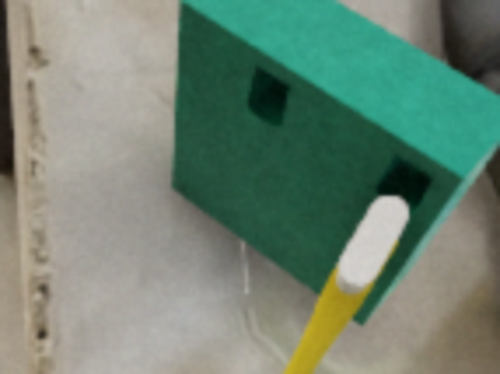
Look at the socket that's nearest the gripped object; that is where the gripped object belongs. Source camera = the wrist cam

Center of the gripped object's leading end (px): (392,208)
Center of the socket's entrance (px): (402,187)
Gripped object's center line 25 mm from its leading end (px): (352,277)
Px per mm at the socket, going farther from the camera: 2.8
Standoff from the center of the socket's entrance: 7.6 mm
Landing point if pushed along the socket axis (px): (405,194)
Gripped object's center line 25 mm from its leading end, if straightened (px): (345,258)
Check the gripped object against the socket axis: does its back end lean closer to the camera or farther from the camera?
Farther
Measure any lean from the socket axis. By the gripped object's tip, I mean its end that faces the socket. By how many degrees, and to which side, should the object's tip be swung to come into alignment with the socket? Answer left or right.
12 degrees, right
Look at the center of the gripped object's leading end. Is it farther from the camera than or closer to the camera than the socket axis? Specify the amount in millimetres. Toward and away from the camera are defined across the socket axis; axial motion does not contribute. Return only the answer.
1.2 mm farther
